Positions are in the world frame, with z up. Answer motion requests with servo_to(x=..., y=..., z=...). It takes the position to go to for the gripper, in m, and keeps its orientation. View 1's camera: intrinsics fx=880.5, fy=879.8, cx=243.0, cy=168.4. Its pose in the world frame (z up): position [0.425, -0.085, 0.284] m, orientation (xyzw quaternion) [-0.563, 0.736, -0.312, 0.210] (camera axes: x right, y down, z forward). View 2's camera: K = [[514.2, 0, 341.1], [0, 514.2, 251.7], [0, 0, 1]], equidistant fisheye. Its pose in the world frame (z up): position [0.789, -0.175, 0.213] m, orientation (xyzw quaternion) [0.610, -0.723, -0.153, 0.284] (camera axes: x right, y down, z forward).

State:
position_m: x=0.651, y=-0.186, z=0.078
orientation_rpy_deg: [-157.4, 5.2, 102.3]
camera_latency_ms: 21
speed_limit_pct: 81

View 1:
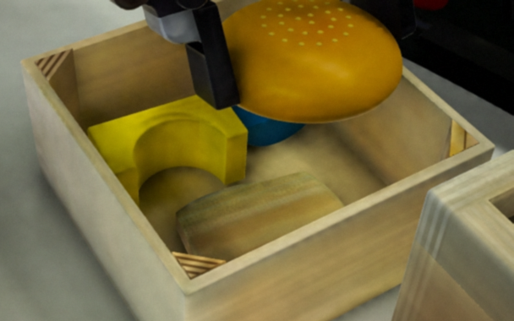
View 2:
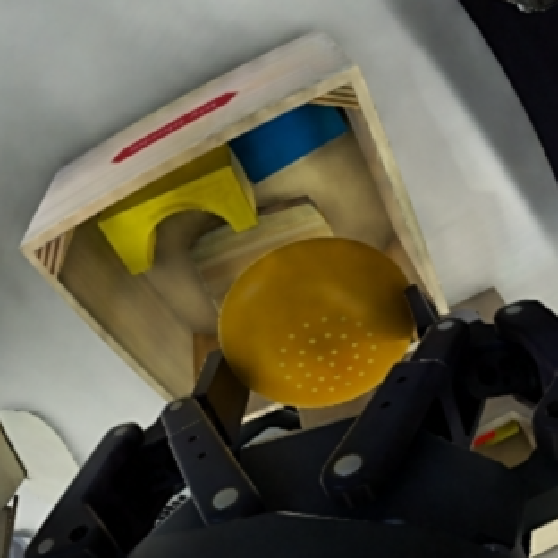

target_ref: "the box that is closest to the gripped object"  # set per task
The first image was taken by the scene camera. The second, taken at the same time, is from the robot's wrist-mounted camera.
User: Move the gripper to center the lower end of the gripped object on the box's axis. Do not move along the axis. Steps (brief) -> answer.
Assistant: Now at x=0.651, y=-0.186, z=0.078
Move by x=0.004, y=0.019, z=0.000
x: 0.651 + 0.004 = 0.655
y: -0.186 + 0.019 = -0.167
z: 0.078 + 0.000 = 0.078
=> servo_to(x=0.655, y=-0.167, z=0.078)
